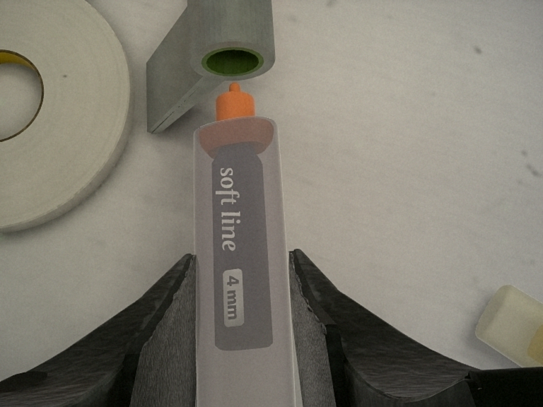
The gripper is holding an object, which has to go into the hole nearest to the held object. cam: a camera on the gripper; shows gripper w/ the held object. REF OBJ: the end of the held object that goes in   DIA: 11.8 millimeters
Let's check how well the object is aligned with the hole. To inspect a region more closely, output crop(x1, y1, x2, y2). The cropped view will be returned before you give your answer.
crop(120, 0, 360, 240)
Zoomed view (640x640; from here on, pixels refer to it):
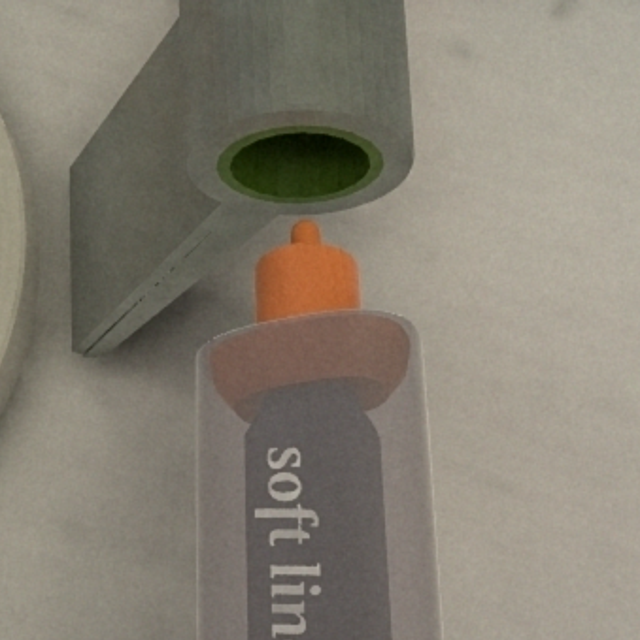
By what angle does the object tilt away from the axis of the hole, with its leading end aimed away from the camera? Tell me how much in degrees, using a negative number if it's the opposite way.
11
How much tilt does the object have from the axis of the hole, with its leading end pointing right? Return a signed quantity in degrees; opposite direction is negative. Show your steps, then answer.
Leading end at (305, 222)
30 mm back along its center line: (314, 457)
If it were straight, that would be at (318, 475)
The difference has a component of 2.9 px left
At about 9.26 px/mm, that's 2.9 / 9.26 = 0.3 mm
Its rear end leans asin(0.3 / 30) = 1° that way, so its leading end points right
Answer: 1
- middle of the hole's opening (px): (300, 166)
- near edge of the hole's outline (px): (298, 132)
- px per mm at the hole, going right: 8.7
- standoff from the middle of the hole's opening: 6.8 mm
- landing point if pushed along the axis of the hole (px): (302, 168)
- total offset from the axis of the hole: 0.4 mm
